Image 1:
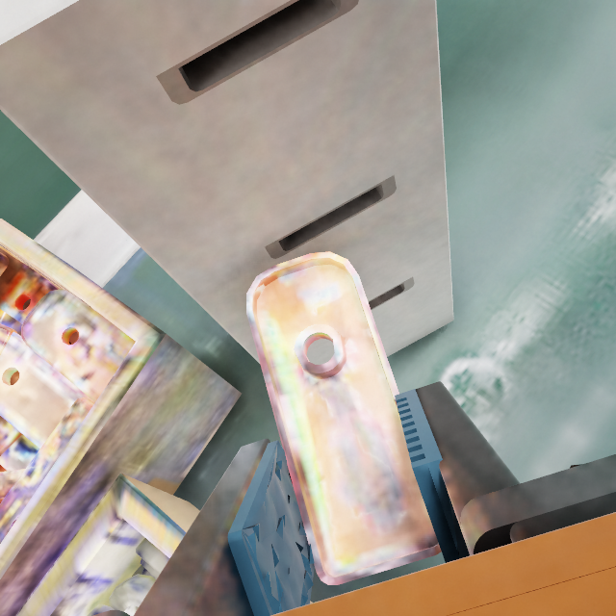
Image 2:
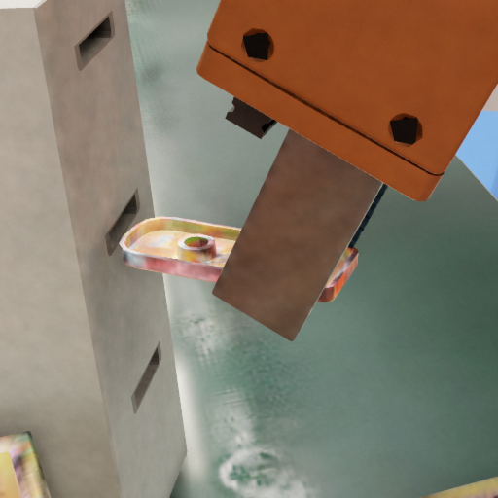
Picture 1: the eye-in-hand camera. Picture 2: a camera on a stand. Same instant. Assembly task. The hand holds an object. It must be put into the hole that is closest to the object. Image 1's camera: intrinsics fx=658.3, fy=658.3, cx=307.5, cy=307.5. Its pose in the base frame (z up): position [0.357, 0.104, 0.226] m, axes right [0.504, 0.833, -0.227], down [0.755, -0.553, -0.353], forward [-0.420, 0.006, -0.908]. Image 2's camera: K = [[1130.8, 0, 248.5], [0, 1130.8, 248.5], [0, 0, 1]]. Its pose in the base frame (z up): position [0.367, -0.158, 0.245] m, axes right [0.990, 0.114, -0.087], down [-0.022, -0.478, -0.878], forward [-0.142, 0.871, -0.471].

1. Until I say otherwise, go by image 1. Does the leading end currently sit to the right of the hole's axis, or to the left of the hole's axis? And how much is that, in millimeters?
Left, 11.8 mm
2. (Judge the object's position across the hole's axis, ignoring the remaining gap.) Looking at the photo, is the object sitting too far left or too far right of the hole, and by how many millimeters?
Too far left, 11.8 mm
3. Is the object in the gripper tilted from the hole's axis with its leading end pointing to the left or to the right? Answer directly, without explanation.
Right
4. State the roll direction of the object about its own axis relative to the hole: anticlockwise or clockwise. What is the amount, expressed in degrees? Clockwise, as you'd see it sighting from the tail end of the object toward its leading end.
Clockwise, 2 deg
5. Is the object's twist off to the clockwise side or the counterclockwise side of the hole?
clockwise
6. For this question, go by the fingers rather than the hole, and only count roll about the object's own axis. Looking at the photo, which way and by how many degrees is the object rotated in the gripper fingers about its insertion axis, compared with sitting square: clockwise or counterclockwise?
clockwise, 3°
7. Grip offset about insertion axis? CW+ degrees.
+3°
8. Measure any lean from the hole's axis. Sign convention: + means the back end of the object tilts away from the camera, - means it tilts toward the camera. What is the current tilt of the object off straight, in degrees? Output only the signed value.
+3
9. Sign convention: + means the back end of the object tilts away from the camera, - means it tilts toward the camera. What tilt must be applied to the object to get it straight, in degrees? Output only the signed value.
-3
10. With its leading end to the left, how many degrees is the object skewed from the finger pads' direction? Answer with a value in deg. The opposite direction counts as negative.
0
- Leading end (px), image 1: (293, 263)
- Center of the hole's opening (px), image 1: (332, 219)
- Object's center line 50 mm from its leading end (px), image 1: (366, 501)
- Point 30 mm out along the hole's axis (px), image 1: (400, 333)
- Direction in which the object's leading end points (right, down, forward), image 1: [-0.27, -0.89, 0.35]
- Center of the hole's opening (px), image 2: (123, 221)
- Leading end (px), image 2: (129, 238)
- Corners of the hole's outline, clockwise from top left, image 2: (134, 193), (137, 211), (111, 251), (108, 233)
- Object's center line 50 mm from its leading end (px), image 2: (302, 268)
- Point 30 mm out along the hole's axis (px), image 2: (226, 223)
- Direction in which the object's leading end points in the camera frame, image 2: [-0.93, -0.16, 0.34]
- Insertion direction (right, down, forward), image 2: [-0.98, -0.02, 0.22]
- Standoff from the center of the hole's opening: 5.6 mm
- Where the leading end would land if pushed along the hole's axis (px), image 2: (110, 238)
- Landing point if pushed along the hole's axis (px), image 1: (282, 243)
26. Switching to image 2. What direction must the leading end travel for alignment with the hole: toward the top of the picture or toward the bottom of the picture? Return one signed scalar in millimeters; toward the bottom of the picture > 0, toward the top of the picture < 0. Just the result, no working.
-4.6
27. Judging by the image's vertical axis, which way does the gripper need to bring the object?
Up
